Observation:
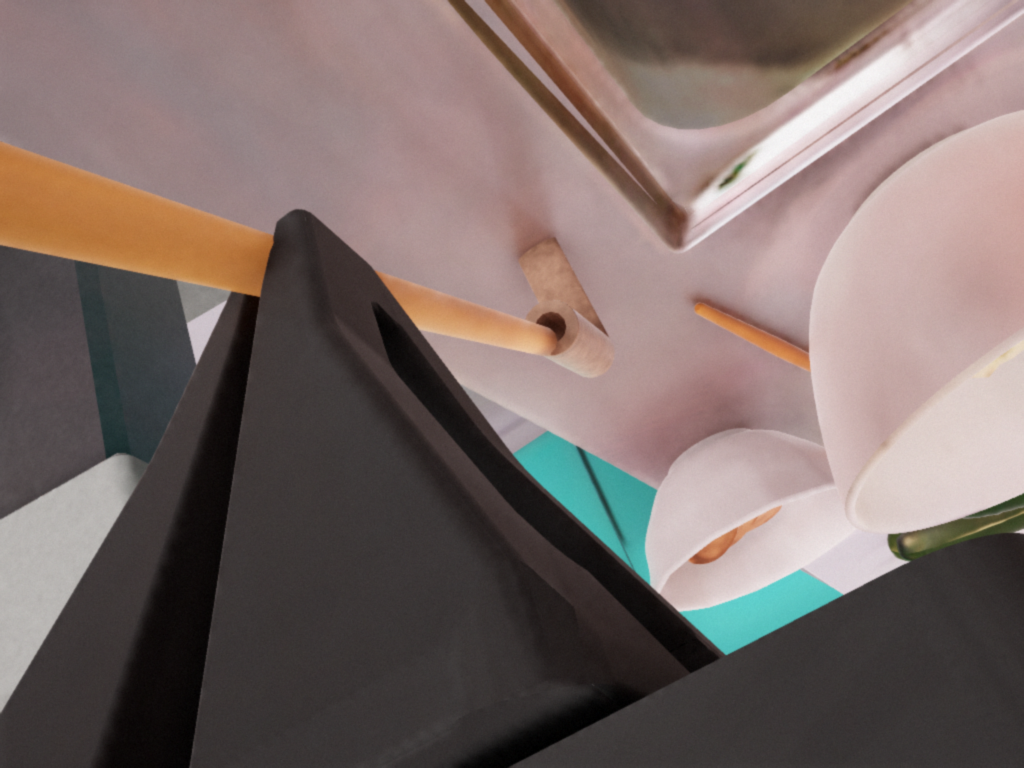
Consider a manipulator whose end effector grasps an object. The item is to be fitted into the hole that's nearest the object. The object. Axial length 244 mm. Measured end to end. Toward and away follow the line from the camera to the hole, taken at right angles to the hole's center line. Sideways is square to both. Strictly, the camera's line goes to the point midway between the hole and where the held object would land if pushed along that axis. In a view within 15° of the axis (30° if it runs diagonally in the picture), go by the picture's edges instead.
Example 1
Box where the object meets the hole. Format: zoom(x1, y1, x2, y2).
zoom(510, 300, 620, 410)
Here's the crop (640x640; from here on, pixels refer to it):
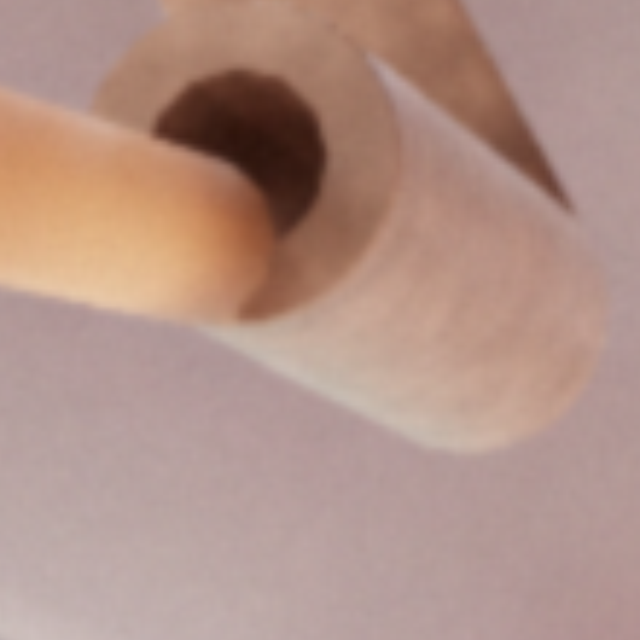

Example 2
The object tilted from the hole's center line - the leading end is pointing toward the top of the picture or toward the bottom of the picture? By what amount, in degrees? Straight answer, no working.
3.5° up

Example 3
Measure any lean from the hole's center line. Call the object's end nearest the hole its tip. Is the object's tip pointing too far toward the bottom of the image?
No

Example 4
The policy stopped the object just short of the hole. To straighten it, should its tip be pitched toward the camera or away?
Its tip should be pitched toward the camera.

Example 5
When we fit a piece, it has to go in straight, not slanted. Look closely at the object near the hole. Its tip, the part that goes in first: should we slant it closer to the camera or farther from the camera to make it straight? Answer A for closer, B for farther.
A

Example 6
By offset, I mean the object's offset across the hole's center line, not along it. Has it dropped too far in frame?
Yes

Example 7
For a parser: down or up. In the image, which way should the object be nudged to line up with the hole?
up

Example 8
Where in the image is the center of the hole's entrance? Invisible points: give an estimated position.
(235, 161)

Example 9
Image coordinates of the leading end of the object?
(197, 241)

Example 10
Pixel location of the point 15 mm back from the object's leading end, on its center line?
(104, 216)

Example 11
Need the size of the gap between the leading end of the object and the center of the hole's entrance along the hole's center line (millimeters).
1.3

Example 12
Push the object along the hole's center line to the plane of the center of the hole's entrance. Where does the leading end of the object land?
(204, 245)

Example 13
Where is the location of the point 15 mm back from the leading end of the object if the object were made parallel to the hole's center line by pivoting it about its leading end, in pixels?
(98, 184)

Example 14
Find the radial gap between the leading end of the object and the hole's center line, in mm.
3.8
